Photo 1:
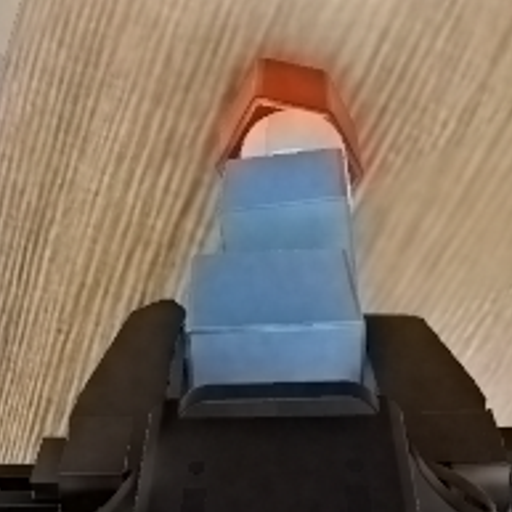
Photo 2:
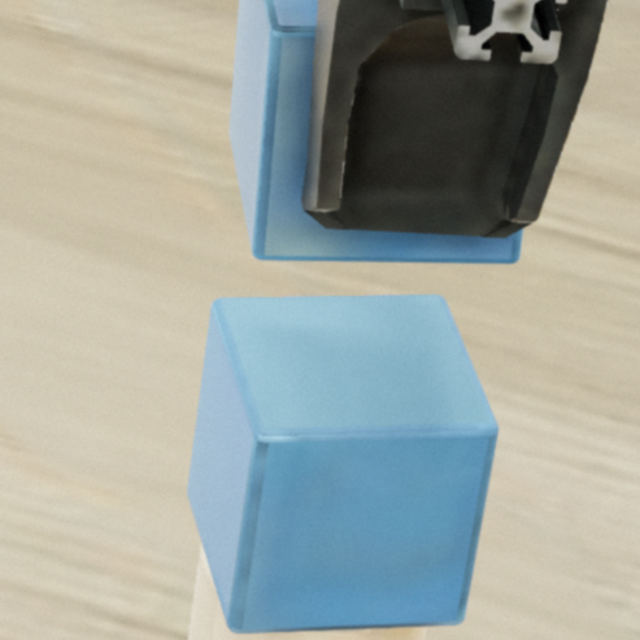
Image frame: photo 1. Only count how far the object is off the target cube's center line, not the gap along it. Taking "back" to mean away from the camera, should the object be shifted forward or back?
back
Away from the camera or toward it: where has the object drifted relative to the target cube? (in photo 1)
Toward it
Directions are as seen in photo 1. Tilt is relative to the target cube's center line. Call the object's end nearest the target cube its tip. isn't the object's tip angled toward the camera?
no
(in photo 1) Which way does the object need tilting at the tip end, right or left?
Right
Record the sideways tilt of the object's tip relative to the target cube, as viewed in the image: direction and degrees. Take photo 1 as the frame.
Left, 3°
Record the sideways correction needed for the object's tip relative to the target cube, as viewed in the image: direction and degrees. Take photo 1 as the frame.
Right, 3°
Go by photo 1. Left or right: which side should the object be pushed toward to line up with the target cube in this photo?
right
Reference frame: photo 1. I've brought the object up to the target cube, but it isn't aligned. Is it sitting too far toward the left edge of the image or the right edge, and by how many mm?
The left edge, 4 mm
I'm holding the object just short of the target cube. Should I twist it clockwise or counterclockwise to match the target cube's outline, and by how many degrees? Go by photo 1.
Counterclockwise, 7 degrees.
